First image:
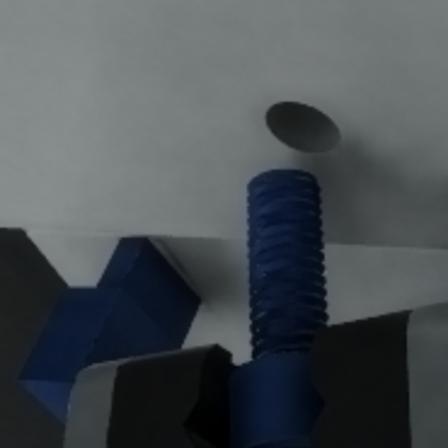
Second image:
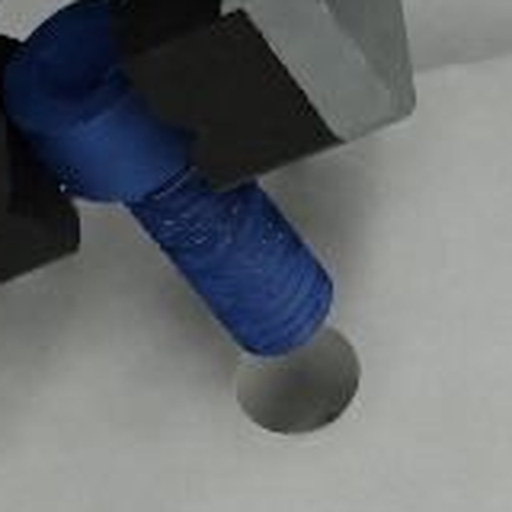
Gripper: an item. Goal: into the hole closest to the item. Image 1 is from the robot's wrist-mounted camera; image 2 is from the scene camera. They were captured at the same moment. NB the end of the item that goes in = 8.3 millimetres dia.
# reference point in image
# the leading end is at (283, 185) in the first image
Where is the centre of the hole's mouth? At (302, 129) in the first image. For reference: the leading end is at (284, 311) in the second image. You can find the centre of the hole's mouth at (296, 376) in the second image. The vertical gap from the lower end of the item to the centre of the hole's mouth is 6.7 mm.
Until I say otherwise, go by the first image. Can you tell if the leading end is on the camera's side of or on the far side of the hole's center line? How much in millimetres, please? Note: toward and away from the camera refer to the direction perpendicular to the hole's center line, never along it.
Far side, 1.6 mm
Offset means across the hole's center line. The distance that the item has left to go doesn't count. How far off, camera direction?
1.6 mm too far from the camera.
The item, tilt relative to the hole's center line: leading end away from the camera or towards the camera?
Towards
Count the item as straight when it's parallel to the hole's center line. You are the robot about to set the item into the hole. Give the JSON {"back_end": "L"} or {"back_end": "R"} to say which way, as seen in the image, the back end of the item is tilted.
{"back_end": "R"}
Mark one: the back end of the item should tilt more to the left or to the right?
left
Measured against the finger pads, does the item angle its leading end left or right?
Left
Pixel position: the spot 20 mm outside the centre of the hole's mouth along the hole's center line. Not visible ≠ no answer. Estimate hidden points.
(240, 279)
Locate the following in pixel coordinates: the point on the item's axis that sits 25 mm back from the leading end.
(296, 417)
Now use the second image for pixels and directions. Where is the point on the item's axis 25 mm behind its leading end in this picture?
(106, 93)
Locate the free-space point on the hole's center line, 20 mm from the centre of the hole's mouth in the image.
(246, 241)
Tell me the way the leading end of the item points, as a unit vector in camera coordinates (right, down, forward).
[0.48, 0.55, 0.68]
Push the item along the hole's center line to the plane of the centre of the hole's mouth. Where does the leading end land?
(301, 356)
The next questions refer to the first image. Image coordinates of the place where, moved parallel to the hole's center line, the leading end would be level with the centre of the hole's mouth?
(303, 138)
